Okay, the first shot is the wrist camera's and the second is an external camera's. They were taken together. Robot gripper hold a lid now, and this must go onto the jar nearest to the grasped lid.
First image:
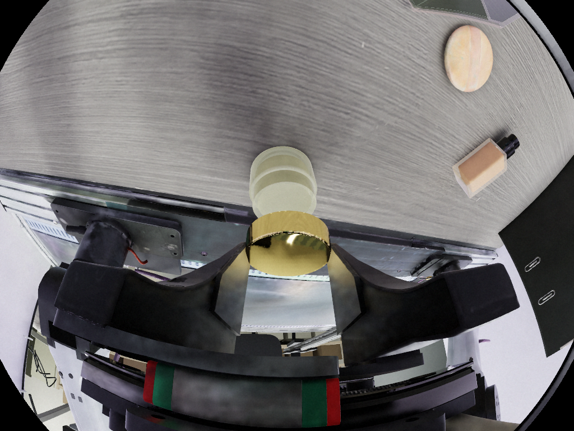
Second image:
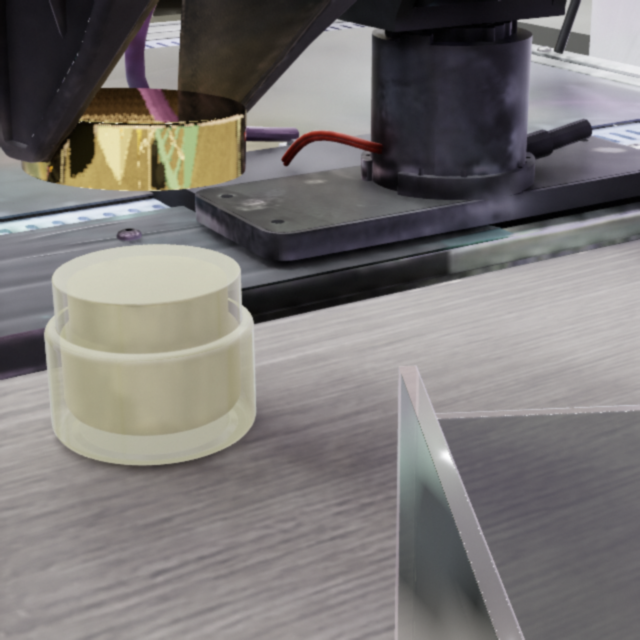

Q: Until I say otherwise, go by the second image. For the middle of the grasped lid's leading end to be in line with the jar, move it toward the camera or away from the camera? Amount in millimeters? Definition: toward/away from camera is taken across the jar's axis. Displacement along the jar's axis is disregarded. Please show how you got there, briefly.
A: The second image: leading end at (134, 166), jar at (147, 271)
The first image: leading end at (287, 238), jar at (284, 206)
Let g be the gap along the axis, d the offset away from the second image's camera, and s the offset to the right in the second image
s ≈ -1.6 mm
In the second image it looks 26.3 mm out along the axis: 0.95 g + 0.32 d = 26.3
In the first image it looks 0.2 mm across the axis (right is positive): -0.71 d - 0.7 s = 0.2
Solving: g = 27.2 mm, d = 1.3 mm
Answer: Toward, 1.3 mm

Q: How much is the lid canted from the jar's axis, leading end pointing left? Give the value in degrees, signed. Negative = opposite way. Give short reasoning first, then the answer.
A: Leading end at (134, 166)
10 mm back along its center line: (134, 126)
If it were straight, that would be at (132, 127)
The difference has a component of 2.1 px right
At about 4.09 px/mm, that's 2.1 / 4.09 = 0.5 mm
Its tail end leans asin(0.5 / 10) = 3° that way, so its leading end points left
Answer: +3

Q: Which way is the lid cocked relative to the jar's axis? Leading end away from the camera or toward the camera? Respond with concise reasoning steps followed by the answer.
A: If it were straight, the lid would be seen about 76° from end-on
It's seen about 78° from end-on
Its tail end leans 78 - 76 = 2° away from the camera, so its leading end points toward the camera
Answer: Toward
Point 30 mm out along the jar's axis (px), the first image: (287, 239)
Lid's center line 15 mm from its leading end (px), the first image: (288, 257)
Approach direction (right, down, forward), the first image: [-0.08, -0.76, 0.65]
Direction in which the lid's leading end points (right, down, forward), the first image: [-0.01, -0.75, 0.66]
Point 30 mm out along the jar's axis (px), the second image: (140, 157)
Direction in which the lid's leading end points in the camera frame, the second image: [-0.04, 0.95, 0.31]
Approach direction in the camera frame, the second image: [0.01, 0.94, 0.35]
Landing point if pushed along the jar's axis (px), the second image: (140, 270)
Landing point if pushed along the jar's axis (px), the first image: (285, 208)

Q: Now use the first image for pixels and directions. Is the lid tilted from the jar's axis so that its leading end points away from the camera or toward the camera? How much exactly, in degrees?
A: 0°
